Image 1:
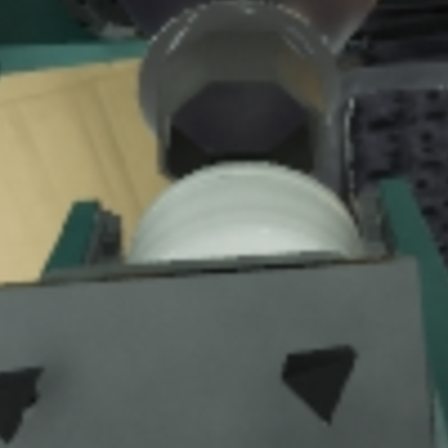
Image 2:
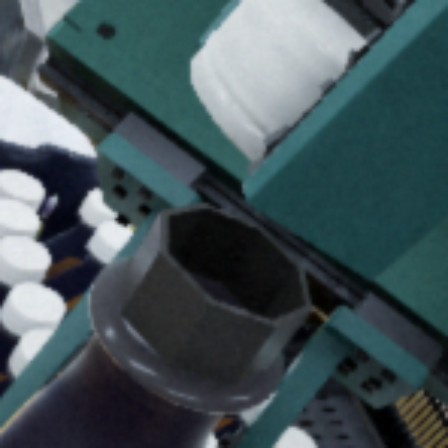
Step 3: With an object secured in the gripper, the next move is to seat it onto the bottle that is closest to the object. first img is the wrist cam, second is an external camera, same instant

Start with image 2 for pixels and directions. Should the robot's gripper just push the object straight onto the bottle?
No. Tilt the object's tail end 9° left and 4° to the near side, pivoting on its leading end. Move the object 5.0 mm right and 2.2 mm to the far side. Then push it straight on.
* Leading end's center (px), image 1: (246, 263)
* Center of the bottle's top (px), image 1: (242, 145)
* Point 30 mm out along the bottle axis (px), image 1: (245, 265)
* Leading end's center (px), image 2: (282, 141)
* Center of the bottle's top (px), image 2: (238, 260)
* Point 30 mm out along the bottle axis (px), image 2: (330, 125)
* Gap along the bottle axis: 24.0 mm
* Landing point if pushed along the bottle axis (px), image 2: (211, 250)
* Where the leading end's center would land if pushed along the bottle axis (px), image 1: (243, 169)
